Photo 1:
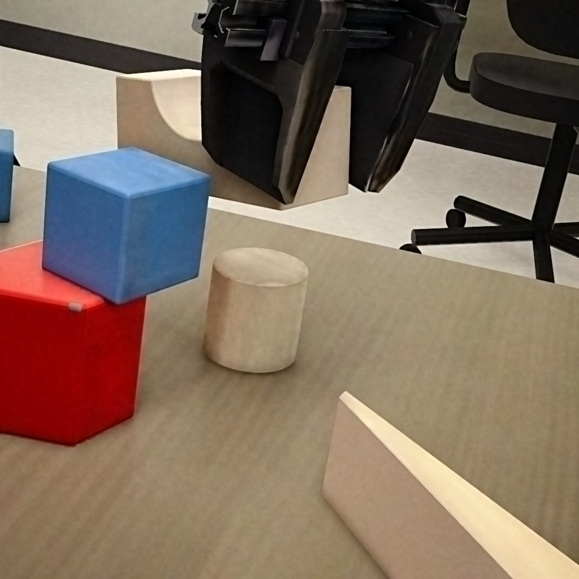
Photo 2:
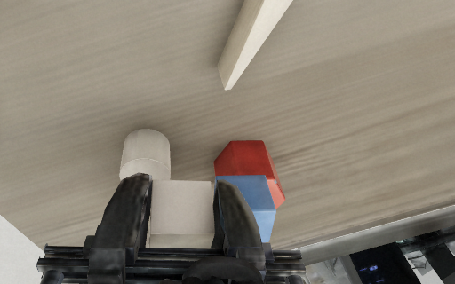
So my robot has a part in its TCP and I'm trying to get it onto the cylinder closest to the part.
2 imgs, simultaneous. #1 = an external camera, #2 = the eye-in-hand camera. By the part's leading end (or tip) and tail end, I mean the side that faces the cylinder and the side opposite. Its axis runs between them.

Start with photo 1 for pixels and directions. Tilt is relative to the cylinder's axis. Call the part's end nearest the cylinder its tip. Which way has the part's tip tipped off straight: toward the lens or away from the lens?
Toward the lens, by 6°.
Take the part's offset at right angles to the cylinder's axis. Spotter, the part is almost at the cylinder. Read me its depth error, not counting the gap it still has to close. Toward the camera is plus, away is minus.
+13.9 mm
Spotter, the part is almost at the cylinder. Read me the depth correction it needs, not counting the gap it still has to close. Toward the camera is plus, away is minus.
-13.9 mm
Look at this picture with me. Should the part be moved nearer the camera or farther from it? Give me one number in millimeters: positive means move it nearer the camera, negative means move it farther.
-13.9 mm
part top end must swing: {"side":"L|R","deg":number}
{"side":"R","deg":7}
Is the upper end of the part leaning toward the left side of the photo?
Yes
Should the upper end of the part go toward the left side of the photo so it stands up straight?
No
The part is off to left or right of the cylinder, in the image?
Left
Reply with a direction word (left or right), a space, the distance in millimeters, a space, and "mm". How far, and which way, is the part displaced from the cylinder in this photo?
left 12.2 mm
